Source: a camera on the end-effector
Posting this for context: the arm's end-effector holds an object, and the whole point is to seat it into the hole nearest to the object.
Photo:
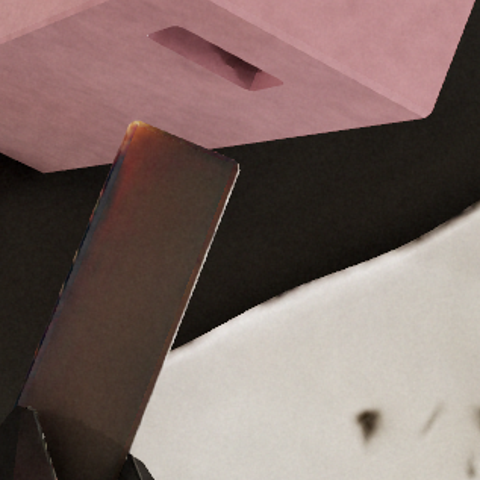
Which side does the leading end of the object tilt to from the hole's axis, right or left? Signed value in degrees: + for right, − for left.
0
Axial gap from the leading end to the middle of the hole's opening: 7 mm
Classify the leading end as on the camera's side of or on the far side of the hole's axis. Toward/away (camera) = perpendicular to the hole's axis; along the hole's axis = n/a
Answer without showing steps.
Far side
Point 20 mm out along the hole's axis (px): (126, 275)
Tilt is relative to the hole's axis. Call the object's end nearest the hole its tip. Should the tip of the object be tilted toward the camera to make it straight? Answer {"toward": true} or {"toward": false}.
{"toward": true}
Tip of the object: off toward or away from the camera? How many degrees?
Away, 7°
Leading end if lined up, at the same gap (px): (182, 139)
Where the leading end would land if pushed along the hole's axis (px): (214, 70)
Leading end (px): (182, 148)
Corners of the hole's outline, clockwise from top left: (143, 35), (177, 24), (287, 83), (250, 91)
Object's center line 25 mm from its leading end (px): (76, 414)
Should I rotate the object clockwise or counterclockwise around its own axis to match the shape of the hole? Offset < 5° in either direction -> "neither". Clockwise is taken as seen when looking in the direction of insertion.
Clockwise
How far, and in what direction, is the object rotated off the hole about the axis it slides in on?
19 degrees counterclockwise
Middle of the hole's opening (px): (215, 59)
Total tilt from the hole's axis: 7°
